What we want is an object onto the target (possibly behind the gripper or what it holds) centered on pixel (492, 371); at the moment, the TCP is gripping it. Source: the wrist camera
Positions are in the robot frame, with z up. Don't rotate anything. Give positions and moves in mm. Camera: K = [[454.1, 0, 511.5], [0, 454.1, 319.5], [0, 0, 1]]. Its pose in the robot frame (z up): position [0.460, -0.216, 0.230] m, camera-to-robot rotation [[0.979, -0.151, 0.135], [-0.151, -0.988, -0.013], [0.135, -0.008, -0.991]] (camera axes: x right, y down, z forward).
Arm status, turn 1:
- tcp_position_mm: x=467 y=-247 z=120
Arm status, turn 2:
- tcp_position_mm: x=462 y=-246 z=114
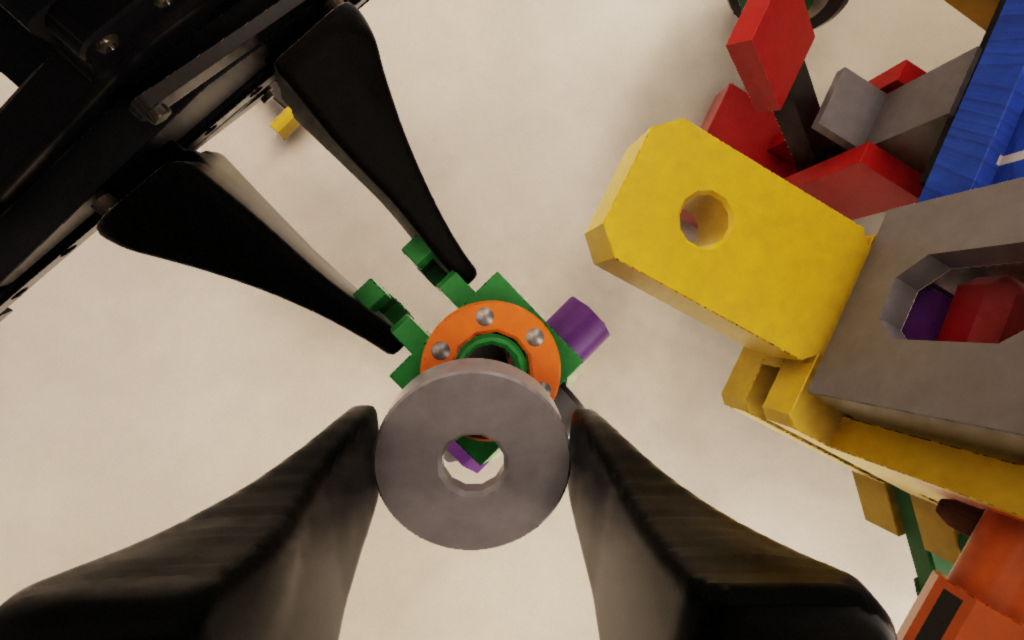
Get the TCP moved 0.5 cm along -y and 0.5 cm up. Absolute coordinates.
x=462 y=-251 z=119
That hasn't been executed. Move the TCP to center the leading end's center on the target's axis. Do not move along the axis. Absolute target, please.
x=470 y=-229 z=114
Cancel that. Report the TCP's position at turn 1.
x=467 y=-247 z=120
